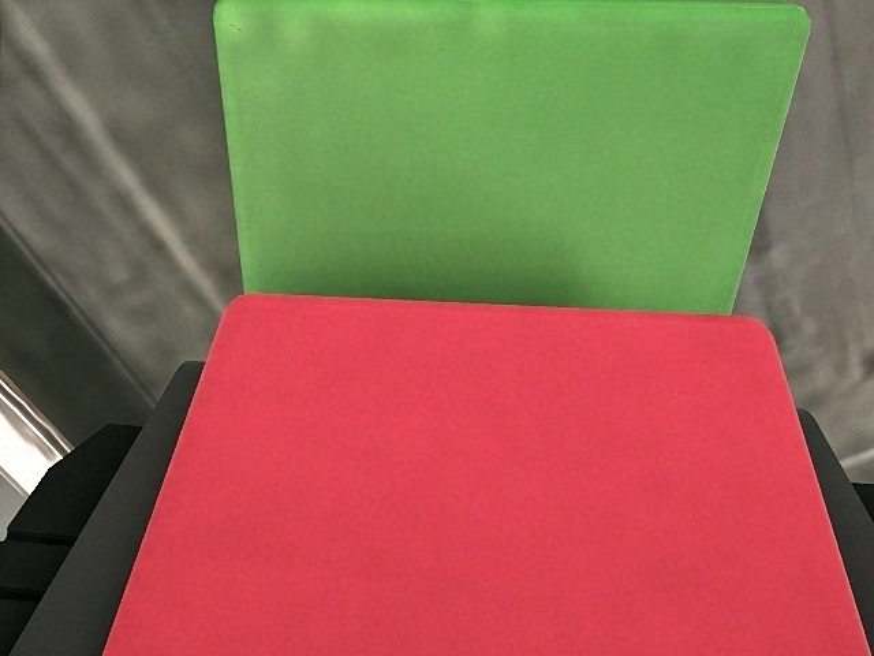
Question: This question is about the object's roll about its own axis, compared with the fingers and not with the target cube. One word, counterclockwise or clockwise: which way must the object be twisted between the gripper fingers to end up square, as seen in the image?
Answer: clockwise
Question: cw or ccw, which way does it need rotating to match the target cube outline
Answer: cw
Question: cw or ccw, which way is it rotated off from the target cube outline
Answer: ccw
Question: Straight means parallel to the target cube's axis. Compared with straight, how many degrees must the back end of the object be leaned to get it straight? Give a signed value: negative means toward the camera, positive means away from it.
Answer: -12°
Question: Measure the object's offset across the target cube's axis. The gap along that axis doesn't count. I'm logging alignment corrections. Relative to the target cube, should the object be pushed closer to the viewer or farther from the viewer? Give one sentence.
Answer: It should be pushed closer to the viewer.
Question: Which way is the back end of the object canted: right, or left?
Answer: It's canted left.
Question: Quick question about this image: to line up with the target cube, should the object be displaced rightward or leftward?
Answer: It should be displaced rightward.
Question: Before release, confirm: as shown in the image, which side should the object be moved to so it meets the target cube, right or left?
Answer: Right
